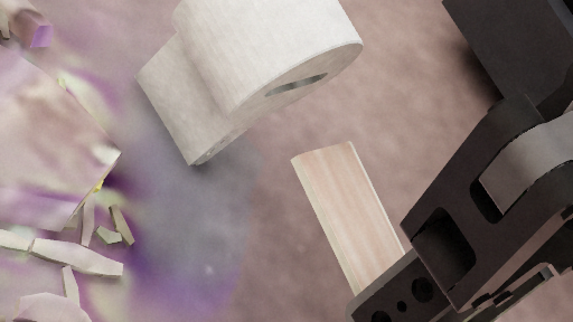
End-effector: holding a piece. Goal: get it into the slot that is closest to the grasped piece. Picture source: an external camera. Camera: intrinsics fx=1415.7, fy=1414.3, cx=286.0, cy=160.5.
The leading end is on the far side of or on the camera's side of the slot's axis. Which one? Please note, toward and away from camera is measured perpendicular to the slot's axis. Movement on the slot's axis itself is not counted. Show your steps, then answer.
Leading end at (321, 150), slot at (296, 84)
Gap along the axis ≈ 18.8 mm
Pushed straight in, it lands at (287, 92)
Its miss has a component of 2.2 px away from the camera
Scale that way ≈ 0.73 px/mm
Offset = 2.2 / 0.73 = 3.0 mm
Answer: Far side
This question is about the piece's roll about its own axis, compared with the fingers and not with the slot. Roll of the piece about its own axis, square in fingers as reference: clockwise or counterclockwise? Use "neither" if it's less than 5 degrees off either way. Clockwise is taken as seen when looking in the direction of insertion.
neither
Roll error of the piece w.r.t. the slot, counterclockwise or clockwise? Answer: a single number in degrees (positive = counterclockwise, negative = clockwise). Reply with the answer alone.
-2
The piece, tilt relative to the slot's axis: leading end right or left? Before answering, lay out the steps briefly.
Leading end at (321, 150)
30 mm back along its center line: (368, 249)
If it were straight, that would be at (376, 244)
The difference has a component of 8.8 px left
At about 3.69 px/mm, that's 8.8 / 3.69 = 2.4 mm
Its tail end leans asin(2.4 / 30) = 5° that way, so its leading end points right
Answer: Right
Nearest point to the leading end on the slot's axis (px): (330, 143)
